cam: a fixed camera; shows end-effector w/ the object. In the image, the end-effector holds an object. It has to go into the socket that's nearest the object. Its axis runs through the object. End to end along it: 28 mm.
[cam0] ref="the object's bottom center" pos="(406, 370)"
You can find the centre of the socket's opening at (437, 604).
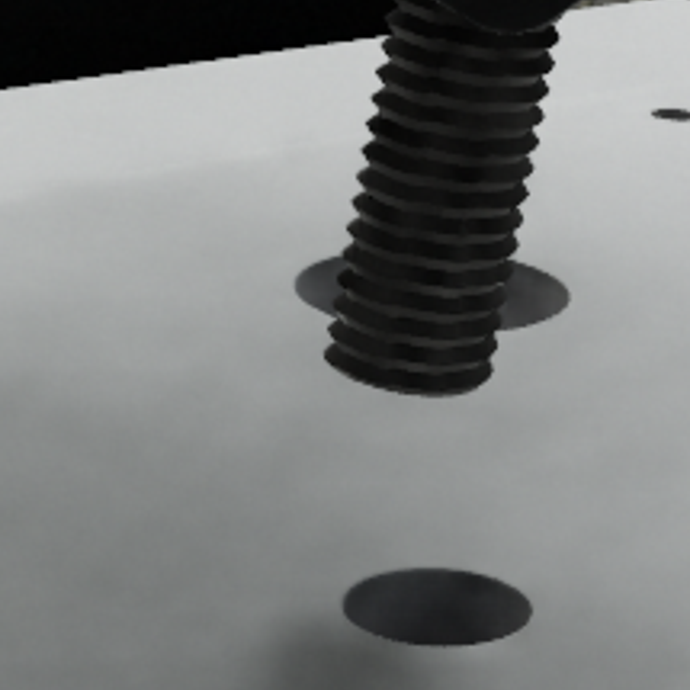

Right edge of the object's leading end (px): (490, 385)
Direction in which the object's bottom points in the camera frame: [-0.21, 0.94, 0.26]

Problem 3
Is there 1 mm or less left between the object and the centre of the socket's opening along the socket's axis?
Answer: No
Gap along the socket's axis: 10.0 mm
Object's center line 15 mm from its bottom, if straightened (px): (421, 69)
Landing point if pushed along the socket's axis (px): (397, 559)

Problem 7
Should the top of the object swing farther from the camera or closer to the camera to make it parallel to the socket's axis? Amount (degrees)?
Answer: Closer, 1°

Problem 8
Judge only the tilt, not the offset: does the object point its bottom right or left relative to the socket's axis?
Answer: Left

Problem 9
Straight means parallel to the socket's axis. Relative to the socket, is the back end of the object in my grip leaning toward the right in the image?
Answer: Yes

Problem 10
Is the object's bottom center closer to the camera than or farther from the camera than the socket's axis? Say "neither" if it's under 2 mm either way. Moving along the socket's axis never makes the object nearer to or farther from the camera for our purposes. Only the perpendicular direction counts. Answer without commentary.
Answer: Farther

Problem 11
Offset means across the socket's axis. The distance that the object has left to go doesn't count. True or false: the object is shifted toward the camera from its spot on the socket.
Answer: False
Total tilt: 8°
